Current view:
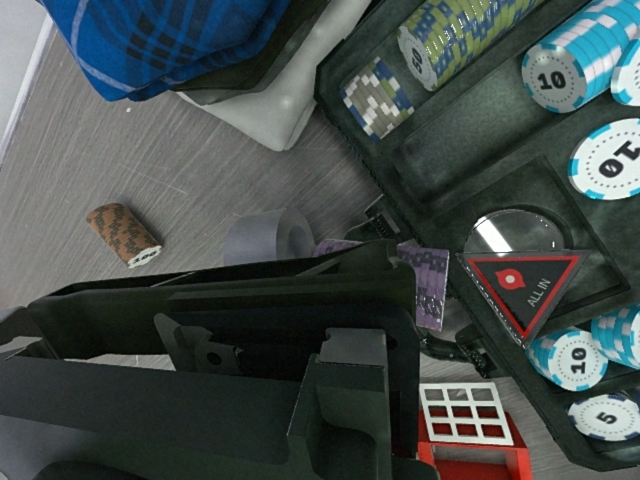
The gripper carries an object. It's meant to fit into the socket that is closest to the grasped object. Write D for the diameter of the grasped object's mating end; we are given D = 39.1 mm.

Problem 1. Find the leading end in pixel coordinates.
(325, 269)
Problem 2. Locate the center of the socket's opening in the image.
(300, 255)
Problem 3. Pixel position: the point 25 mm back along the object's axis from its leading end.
(363, 275)
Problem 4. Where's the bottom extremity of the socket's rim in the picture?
(304, 286)
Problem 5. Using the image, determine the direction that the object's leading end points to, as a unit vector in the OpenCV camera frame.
[-0.86, -0.08, 0.50]
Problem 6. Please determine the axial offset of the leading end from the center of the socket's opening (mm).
20.4 mm
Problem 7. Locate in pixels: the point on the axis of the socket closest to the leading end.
(328, 252)
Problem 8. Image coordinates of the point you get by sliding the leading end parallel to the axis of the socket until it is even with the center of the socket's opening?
(295, 272)
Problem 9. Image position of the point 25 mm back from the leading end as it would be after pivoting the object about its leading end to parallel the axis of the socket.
(365, 265)
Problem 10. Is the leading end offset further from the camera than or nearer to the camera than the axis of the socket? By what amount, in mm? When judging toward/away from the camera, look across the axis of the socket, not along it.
Nearer, 11.4 mm
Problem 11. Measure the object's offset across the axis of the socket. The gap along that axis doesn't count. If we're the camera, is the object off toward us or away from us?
toward us
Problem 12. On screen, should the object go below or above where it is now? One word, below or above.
above
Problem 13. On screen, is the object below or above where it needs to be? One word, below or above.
below
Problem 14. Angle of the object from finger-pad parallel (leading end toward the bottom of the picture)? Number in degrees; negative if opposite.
-1
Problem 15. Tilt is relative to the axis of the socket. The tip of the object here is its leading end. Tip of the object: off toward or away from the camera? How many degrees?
Away, 12°
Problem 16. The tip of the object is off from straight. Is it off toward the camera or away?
away
